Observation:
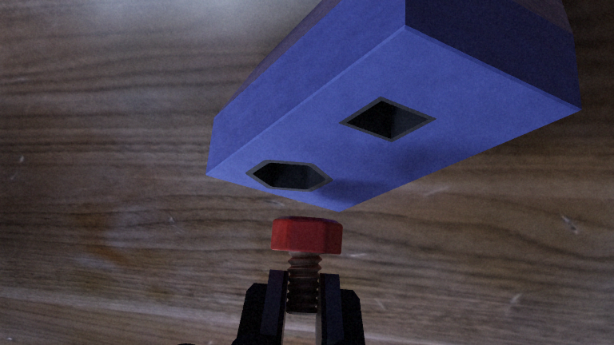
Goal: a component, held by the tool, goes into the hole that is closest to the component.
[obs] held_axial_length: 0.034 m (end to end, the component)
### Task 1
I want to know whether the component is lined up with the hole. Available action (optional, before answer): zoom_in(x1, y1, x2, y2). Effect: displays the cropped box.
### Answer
zoom_in(190, 95, 440, 345)
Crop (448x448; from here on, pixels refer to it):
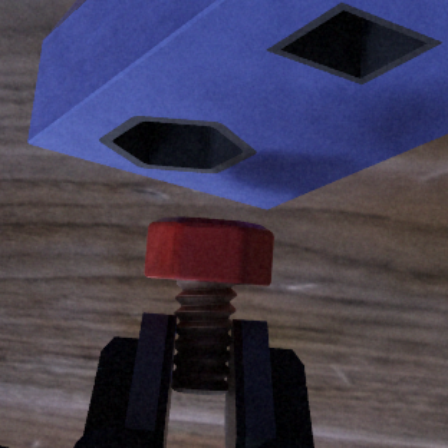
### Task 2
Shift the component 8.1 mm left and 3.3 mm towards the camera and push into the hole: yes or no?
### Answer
No. Swing the component's tail end 14° towards the camera, pivoting on its leading end. Then make that move, and push it straight in.
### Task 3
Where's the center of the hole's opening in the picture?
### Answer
[177, 146]
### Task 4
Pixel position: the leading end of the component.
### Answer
[211, 221]
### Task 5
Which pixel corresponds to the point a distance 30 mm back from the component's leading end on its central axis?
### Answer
[200, 373]
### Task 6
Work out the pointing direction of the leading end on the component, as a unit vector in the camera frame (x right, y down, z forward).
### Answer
[0.08, -0.99, 0.14]
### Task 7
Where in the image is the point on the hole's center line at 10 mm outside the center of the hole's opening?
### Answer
[173, 192]
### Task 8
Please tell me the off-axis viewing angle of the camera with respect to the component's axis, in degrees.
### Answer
86°
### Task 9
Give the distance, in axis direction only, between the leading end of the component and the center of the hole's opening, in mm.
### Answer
14.1 mm
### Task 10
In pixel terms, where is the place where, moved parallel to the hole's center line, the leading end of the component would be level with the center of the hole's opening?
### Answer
[217, 155]
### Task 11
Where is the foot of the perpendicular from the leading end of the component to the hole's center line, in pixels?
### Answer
[171, 212]
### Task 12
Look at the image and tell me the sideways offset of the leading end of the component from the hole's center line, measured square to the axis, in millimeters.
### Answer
8.8 mm
